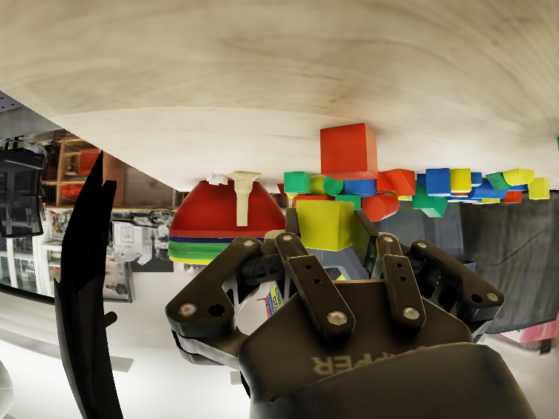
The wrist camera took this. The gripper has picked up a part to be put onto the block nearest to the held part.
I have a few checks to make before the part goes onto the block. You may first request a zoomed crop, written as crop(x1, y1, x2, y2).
crop(240, 120, 410, 290)
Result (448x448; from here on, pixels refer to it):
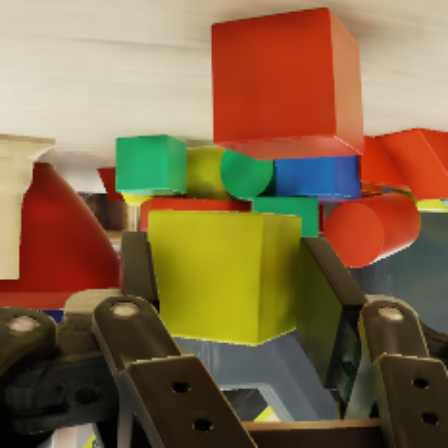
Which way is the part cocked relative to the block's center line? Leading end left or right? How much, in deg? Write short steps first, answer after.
Leading end at (228, 212)
20 mm back along its center line: (225, 294)
If it were straight, that would be at (228, 294)
The difference has a component of 2.6 px left
At about 4.08 px/mm, that's 2.6 / 4.08 = 0.6 mm
Its tail end leans asin(0.6 / 20) = 2° that way, so its leading end points right
So: 2° right
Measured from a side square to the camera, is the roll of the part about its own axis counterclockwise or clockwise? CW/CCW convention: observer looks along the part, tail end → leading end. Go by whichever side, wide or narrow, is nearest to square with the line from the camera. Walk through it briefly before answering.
Across its leading end, its midline runs from (176, 211) to (284, 214)
Square to the camera, that would run from (170, 211) to (287, 214)
So it's rolled about 23° counterclockwise
So: counterclockwise
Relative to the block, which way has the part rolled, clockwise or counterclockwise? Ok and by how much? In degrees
1° clockwise
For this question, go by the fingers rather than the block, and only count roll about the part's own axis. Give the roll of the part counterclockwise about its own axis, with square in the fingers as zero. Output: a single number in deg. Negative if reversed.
34
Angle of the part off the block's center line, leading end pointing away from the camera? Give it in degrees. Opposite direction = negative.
-2
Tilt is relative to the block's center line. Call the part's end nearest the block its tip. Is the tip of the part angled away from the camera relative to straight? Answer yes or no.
no
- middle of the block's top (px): (292, 150)
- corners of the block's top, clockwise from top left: (211, 145), (336, 136), (365, 155), (258, 161)
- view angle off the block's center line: 81°
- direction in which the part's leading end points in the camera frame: [0.03, -1.00, -0.02]
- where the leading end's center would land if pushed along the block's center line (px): (228, 152)
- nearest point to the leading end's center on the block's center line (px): (293, 212)
